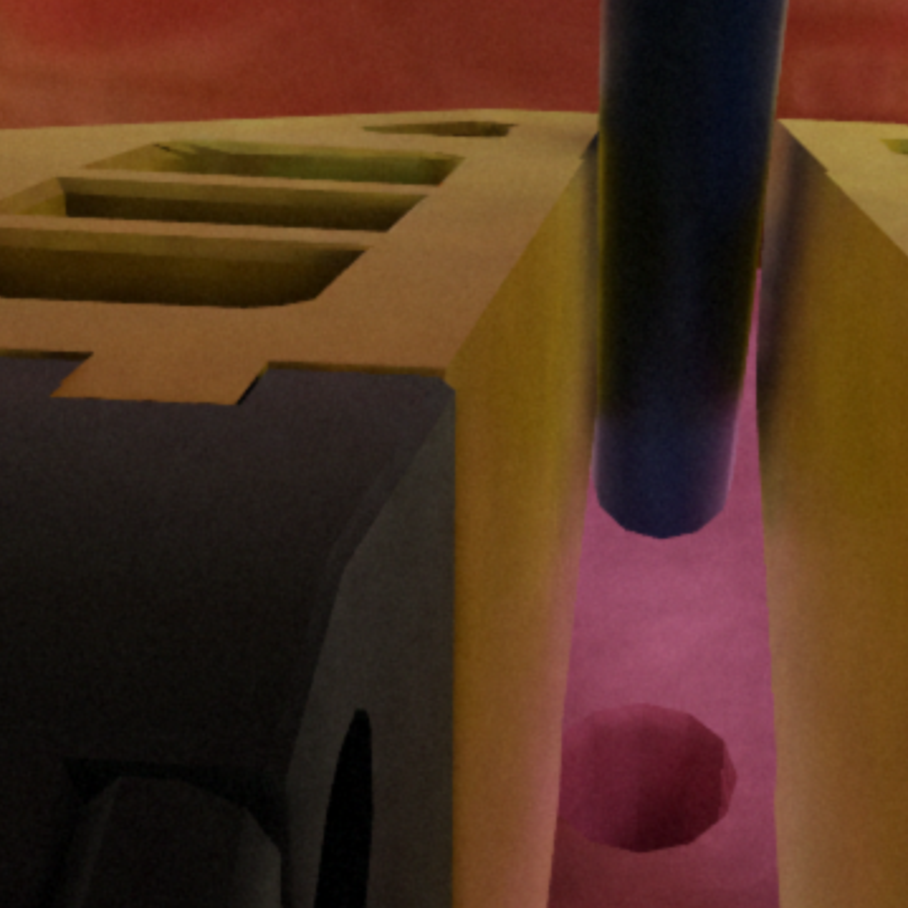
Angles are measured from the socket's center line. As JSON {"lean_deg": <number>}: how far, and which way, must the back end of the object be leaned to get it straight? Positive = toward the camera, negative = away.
{"lean_deg": -17.7}
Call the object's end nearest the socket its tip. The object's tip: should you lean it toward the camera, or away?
toward
